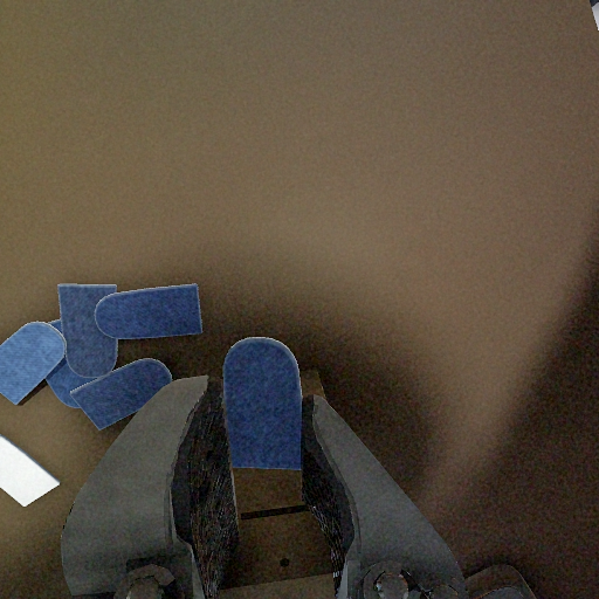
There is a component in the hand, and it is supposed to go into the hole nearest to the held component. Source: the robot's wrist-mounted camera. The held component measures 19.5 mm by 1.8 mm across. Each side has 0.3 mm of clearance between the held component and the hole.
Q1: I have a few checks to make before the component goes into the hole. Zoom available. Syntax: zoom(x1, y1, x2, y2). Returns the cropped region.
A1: zoom(90, 250, 410, 570)
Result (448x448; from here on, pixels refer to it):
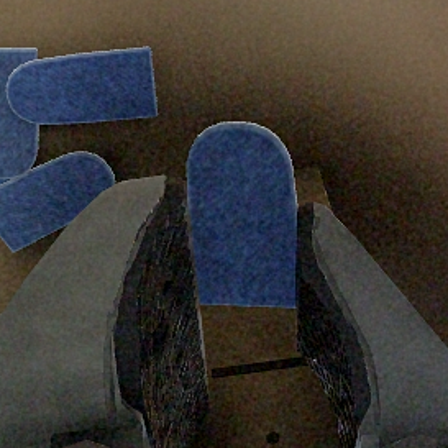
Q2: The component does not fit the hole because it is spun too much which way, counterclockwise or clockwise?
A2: clockwise
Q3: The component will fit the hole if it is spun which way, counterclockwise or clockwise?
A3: counterclockwise
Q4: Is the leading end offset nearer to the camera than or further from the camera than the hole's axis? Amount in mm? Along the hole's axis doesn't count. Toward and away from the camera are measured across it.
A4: 2 mm nearer
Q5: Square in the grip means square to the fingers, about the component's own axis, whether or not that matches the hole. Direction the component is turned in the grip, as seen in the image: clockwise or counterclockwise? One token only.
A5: clockwise
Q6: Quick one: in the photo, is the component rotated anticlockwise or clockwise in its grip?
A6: It's rotated clockwise in its grip.
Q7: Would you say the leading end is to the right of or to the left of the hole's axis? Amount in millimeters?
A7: 2 mm left
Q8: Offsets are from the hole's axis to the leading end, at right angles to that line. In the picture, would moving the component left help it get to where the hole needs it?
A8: No
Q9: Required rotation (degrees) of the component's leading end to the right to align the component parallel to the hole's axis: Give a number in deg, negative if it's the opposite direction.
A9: 0
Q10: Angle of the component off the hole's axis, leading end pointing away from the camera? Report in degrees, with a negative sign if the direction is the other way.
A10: 0
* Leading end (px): [250, 303]
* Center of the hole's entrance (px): [263, 366]
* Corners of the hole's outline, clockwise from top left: [211, 368], [314, 355], [316, 364], [211, 378]
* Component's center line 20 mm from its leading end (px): [242, 211]
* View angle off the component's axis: 50°
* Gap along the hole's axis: 17 mm
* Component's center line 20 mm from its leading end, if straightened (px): [242, 210]
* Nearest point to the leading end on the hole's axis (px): [257, 294]
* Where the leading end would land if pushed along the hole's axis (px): [256, 376]
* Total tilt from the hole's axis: 0°
